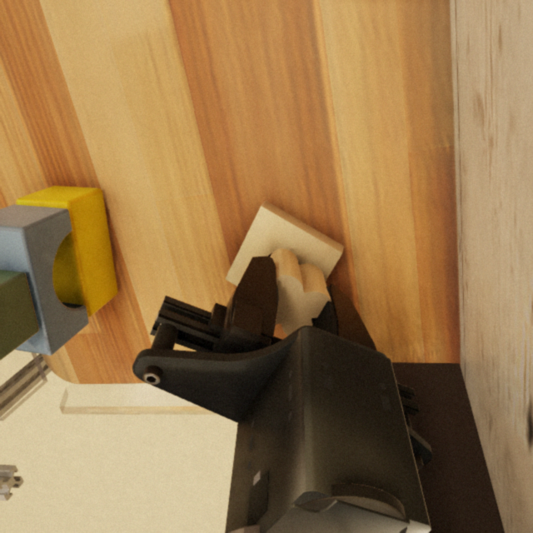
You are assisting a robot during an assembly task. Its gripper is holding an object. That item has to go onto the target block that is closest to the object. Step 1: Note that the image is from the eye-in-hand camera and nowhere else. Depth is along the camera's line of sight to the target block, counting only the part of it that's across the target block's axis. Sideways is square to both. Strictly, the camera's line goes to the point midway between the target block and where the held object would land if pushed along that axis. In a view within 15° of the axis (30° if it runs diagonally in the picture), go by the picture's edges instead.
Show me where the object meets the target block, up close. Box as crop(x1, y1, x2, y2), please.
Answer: crop(210, 140, 450, 380)
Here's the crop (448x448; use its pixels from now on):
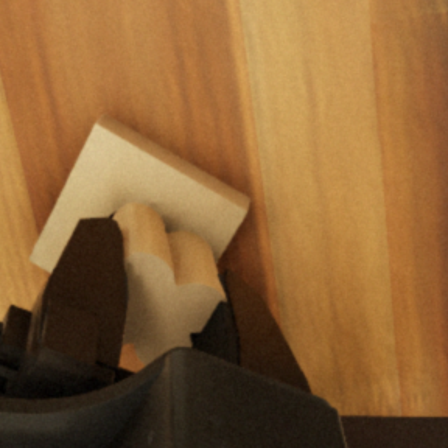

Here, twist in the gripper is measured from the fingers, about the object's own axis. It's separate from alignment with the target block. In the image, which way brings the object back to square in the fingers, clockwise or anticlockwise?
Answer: anticlockwise

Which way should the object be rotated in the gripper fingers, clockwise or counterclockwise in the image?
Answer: Counterclockwise

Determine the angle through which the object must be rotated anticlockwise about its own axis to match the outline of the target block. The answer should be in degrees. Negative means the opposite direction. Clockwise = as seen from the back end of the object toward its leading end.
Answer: +7

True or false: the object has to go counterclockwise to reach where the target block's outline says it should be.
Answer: True.

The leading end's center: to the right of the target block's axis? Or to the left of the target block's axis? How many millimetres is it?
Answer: 5.3 mm right

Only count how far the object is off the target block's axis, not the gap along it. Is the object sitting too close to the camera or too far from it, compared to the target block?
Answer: Too far

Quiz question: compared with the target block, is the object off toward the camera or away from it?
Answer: Away from it

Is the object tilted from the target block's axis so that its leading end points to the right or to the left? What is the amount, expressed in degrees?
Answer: 15 degrees left
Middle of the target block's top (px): [133, 238]
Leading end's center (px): [146, 259]
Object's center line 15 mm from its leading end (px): [150, 289]
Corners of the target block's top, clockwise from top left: [94, 122], [252, 209], [167, 343], [25, 264]
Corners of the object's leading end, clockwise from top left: [128, 194], [219, 246], [163, 320], [73, 272]
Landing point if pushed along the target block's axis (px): [150, 250]
